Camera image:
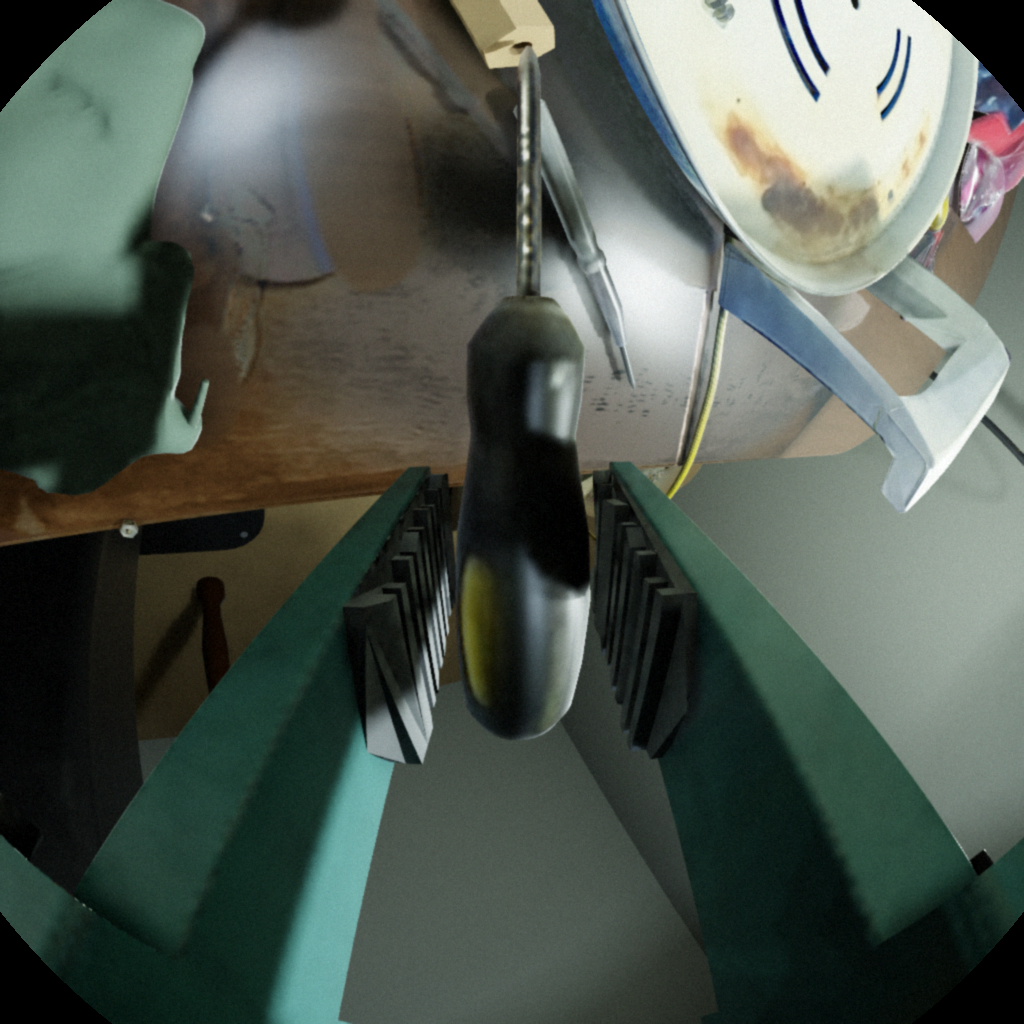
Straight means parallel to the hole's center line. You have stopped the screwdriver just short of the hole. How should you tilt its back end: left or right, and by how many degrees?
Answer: Right, 20°

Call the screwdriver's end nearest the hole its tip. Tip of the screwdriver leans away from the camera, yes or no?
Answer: Yes

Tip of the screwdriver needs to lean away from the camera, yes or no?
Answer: No

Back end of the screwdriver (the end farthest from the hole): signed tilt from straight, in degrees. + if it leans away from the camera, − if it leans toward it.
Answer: -12°

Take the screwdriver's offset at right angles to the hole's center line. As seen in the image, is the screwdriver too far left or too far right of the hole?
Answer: Too far right

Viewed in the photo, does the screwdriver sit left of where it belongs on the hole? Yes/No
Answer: No

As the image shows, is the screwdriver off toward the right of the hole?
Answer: Yes

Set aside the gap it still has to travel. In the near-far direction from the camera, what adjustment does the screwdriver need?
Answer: Move it farther from the camera.
